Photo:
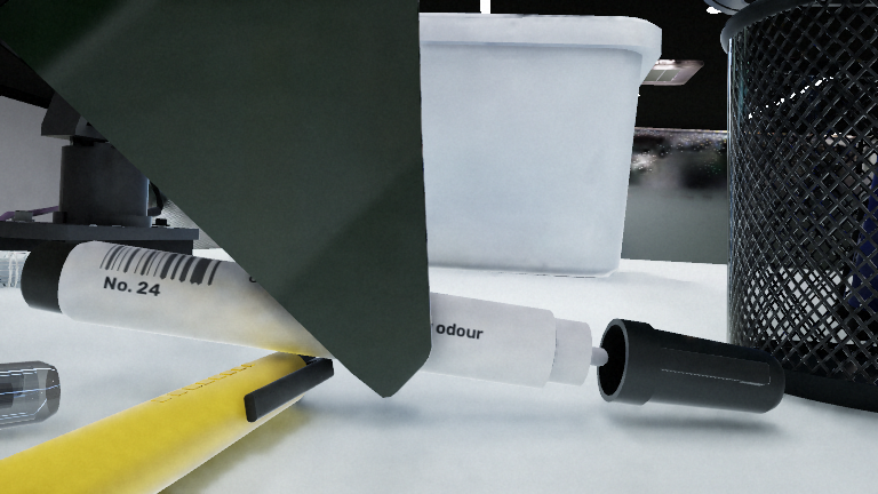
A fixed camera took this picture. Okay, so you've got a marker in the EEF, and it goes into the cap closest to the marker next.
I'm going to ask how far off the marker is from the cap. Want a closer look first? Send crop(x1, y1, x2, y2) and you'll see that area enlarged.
crop(430, 220, 670, 460)
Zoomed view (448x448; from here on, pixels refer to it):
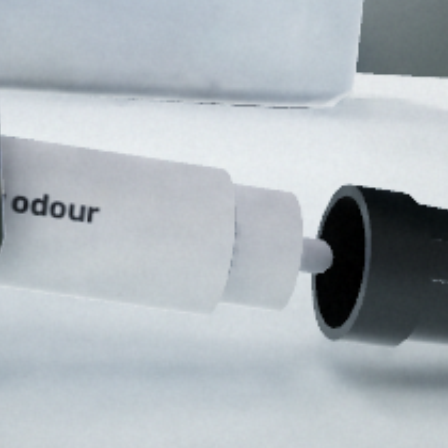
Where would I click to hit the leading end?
(331, 258)
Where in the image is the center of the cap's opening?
(339, 261)
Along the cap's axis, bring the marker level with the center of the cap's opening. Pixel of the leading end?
(337, 259)
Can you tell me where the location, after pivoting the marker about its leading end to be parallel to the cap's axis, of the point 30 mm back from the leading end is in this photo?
(55, 217)
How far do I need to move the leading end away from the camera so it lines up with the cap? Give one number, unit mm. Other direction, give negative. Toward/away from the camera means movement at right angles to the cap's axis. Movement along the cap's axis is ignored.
-0.5
